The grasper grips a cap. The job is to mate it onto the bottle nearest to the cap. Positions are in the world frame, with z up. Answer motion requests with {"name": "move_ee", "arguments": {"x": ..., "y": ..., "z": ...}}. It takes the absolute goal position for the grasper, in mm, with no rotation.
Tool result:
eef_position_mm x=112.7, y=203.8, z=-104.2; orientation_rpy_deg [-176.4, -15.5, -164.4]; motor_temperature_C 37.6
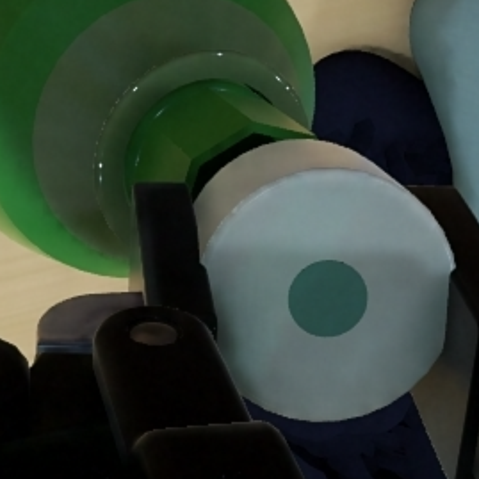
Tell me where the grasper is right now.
x=112.7, y=203.8, z=-104.2
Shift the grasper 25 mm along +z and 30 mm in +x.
{"name": "move_ee", "arguments": {"x": 142.7, "y": 203.8, "z": -79.2}}
